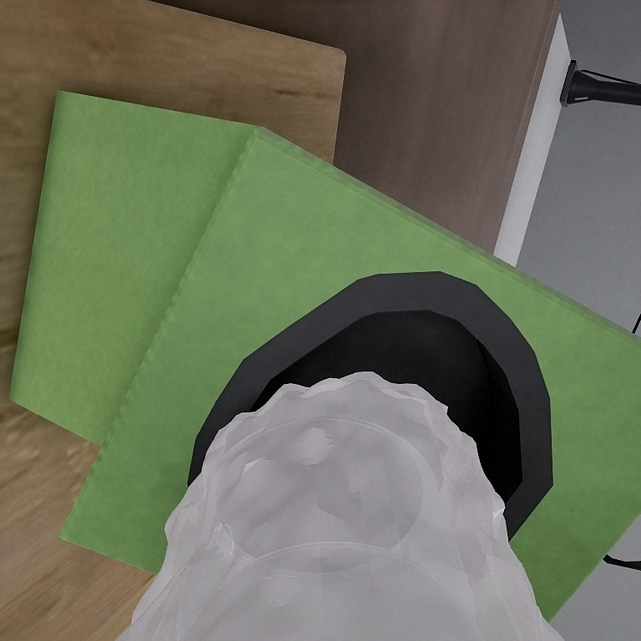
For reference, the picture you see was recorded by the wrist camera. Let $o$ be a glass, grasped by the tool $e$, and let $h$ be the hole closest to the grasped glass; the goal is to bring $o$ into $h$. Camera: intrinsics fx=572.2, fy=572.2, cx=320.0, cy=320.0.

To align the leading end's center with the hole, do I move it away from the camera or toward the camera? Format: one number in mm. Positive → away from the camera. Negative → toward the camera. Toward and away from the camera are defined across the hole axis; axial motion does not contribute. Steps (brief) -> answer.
Leading end at [333, 494], hole at [381, 463]
Gap along the axis ≈ 4.6 mm
Pushed straight in, it lands at [332, 479]
Its miss has a component of 7.2 px away from the camera
Scale that way ≈ 4.47 px/mm
Offset = 7.2 / 4.47 = 1.6 mm
Answer: -1.6
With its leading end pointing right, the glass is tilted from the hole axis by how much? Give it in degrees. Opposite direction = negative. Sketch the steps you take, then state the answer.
Leading end at [333, 494]
20 mm back along its center line: [341, 587]
If it were straight, that would be at [342, 575]
The difference has a component of 3.0 px left
At about 6.57 px/mm, that's 3.0 / 6.57 = 0.5 mm
Its back end leans asin(0.5 / 20) = 1° that way, so its leading end points right
Answer: 1
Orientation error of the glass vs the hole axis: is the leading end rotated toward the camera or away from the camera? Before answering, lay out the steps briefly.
Leading end at [333, 494]
20 mm back along its center line: [341, 587]
If it were straight, that would be at [342, 575]
The difference has a component of 12.5 px away from the camera
At about 5.21 px/mm, that's 12.5 / 5.21 = 2.4 mm
Its back end leans asin(2.4 / 20) = 7° that way, so its leading end points toward the camera
Answer: Toward
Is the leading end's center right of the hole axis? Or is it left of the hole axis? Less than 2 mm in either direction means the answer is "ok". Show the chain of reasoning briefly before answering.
Leading end at [333, 494], hole at [381, 463]
Gap along the axis ≈ 4.6 mm
Pushed straight in, it lands at [332, 479]
Its miss has a component of 51.7 px left
Scale that way ≈ 5.23 px/mm
Offset = 51.7 / 5.23 = 9.9 mm
Answer: Left
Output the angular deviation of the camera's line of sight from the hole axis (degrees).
34°
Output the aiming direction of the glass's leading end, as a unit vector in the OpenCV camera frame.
[-0.04, -0.44, 0.90]
